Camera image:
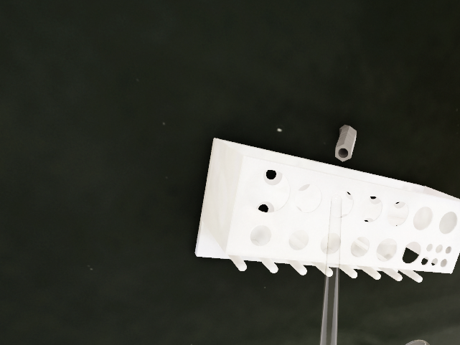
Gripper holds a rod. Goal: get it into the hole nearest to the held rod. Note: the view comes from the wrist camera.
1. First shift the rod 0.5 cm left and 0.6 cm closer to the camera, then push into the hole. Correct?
No. Tilt the rod's back end 5° left and 2° farther from the camera, pivoting on its leading end. Then make that move, and slide it straight in.
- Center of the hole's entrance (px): [343, 153]
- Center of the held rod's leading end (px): [336, 198]
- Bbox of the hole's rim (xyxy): [338, 148, 348, 158]
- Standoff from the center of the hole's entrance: 7.1 cm
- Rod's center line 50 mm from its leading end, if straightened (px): [326, 234]
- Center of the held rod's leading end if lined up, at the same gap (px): [331, 189]
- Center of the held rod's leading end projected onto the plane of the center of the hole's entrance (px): [347, 160]
